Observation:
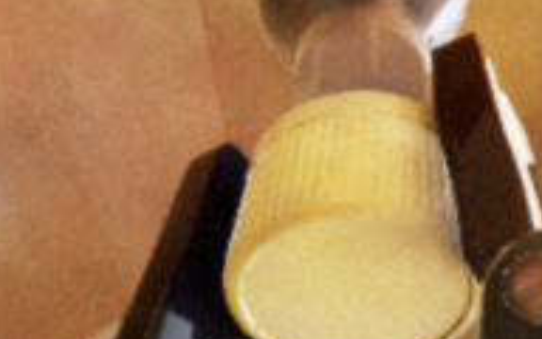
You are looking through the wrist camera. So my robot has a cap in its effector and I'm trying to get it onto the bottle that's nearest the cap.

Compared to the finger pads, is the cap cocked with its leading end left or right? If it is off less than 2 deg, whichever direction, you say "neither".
neither
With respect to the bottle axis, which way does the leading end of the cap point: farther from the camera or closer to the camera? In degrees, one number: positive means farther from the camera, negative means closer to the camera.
+1
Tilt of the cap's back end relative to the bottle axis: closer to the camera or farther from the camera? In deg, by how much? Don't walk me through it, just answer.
closer, 1 deg
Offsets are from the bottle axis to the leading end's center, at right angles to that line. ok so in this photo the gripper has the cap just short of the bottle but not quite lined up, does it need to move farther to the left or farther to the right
farther to the right
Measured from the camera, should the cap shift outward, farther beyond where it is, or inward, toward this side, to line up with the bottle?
Outward
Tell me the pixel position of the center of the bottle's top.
(371, 138)
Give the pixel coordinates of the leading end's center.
(362, 180)
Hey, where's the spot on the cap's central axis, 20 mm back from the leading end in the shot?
(361, 301)
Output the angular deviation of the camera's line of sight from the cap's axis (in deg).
45 deg
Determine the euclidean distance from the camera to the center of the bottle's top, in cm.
9.9 cm
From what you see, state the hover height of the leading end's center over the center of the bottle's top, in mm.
11.7 mm
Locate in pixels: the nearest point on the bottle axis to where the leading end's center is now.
(372, 189)
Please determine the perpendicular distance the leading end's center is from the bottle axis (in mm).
2.5 mm
